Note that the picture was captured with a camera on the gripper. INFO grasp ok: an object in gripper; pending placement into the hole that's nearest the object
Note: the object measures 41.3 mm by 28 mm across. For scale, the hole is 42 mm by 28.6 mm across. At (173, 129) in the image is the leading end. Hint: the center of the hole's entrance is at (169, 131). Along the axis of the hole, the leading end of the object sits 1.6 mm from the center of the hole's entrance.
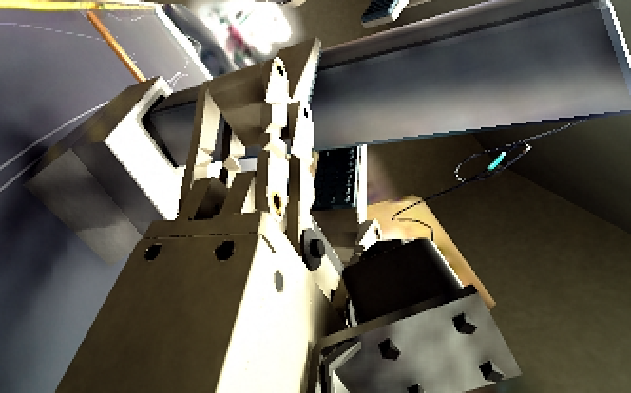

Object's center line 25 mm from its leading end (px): (201, 123)
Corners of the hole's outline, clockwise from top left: (162, 92), (195, 140), (176, 170), (139, 120)
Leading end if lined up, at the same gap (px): (170, 130)
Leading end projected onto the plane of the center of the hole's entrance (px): (171, 130)
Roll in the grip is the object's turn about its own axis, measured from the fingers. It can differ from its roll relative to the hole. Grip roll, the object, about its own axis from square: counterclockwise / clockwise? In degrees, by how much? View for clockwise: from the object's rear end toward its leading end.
7° clockwise
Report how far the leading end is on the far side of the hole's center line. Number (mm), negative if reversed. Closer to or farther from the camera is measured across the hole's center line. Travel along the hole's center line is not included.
2.4
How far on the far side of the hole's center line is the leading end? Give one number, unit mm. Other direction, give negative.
2.4
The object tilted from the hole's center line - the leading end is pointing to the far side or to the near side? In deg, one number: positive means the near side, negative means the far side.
1
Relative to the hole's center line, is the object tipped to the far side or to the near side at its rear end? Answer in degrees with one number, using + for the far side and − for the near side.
1
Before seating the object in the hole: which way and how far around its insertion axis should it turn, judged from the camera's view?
counterclockwise 7°
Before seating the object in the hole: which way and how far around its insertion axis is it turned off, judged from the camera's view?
clockwise 7°
